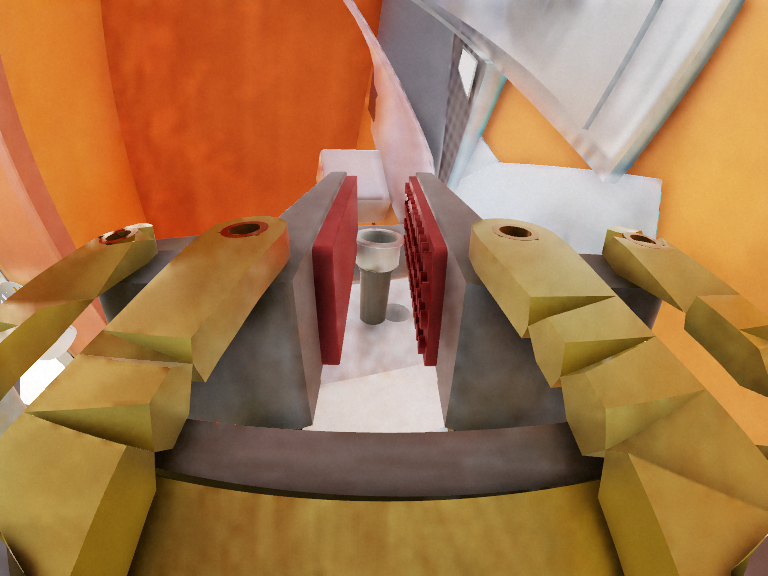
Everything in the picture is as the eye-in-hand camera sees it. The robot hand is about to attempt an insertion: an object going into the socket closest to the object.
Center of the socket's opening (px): (395, 312)
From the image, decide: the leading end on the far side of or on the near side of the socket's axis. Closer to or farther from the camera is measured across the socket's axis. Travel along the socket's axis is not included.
Near side
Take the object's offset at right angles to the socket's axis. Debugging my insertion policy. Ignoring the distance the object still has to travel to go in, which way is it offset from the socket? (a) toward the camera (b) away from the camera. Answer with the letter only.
a
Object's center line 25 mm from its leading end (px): (378, 244)
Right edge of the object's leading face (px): (385, 320)
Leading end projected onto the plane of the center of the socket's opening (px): (372, 321)
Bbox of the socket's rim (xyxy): [379, 303, 410, 321]
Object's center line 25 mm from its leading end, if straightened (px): (380, 248)
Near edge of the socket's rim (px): (394, 321)
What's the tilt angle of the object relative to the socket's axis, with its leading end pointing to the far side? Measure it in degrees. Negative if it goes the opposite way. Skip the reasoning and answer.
-7
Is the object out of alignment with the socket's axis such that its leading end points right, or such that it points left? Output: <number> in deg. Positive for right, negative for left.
2
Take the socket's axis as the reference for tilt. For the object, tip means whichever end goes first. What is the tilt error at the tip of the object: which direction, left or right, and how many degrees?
Right, 2°
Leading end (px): (372, 319)
